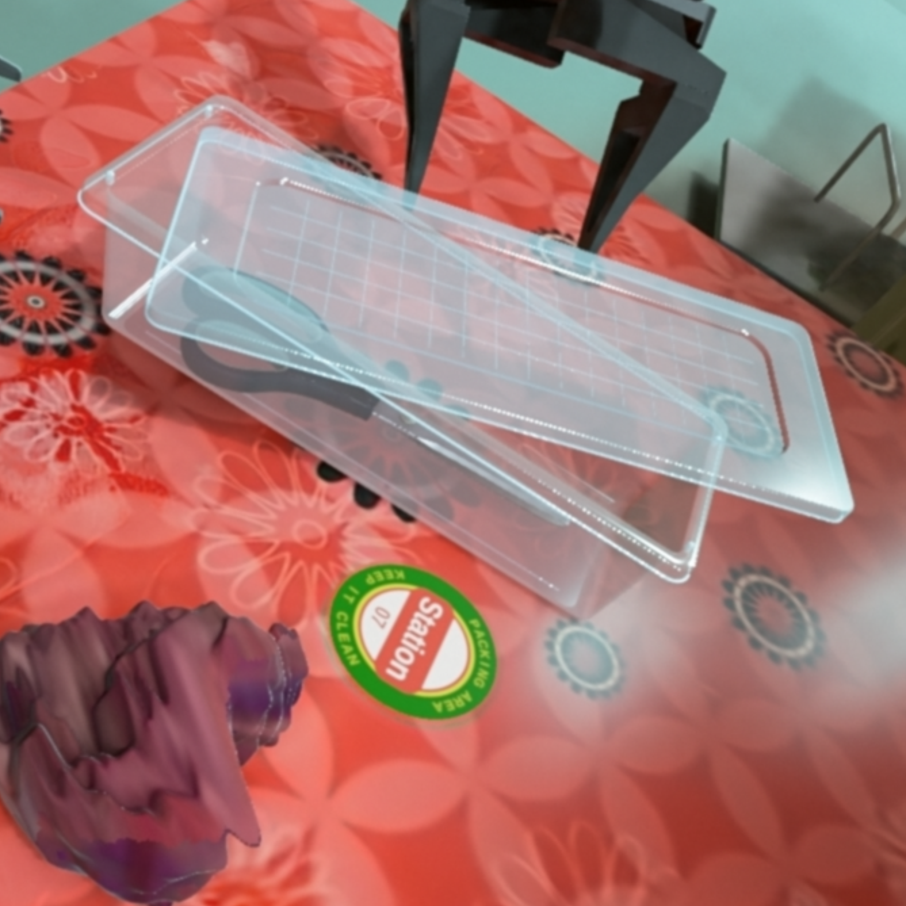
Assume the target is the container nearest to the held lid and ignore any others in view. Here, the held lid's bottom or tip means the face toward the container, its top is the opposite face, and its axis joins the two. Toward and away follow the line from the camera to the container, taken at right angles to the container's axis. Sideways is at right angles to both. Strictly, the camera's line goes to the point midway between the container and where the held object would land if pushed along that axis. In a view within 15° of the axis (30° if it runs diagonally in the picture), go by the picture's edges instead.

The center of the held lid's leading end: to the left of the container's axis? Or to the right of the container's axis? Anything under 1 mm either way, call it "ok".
right
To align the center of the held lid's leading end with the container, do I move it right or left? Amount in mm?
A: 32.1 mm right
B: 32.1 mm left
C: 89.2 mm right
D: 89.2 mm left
B
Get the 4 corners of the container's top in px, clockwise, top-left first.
(72, 184), (220, 88), (731, 422), (693, 579)
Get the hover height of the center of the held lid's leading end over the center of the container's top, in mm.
15.0
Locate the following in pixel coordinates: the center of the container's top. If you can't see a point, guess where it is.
(440, 317)
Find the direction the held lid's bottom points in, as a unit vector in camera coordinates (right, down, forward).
[-0.29, 0.49, 0.82]
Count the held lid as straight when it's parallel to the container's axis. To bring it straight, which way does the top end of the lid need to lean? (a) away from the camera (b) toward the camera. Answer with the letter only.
a
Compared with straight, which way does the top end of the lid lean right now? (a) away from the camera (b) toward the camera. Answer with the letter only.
b
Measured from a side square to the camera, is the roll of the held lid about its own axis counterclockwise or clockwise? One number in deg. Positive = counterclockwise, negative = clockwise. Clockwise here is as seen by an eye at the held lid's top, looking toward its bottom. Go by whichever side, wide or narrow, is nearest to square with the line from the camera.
19.0
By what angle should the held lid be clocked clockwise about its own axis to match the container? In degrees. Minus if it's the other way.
19.7
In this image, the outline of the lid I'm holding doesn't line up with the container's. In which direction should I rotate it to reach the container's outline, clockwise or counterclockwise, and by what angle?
Clockwise, 19.7°.
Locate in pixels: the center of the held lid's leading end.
(522, 330)
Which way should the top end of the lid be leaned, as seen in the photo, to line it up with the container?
Right
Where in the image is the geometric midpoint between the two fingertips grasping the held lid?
(495, 239)
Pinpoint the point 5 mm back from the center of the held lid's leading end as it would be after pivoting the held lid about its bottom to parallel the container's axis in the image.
(528, 321)
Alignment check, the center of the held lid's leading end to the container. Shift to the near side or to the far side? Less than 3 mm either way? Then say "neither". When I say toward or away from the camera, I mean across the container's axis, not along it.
neither
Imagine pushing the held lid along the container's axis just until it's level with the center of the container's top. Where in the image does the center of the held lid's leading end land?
(505, 358)
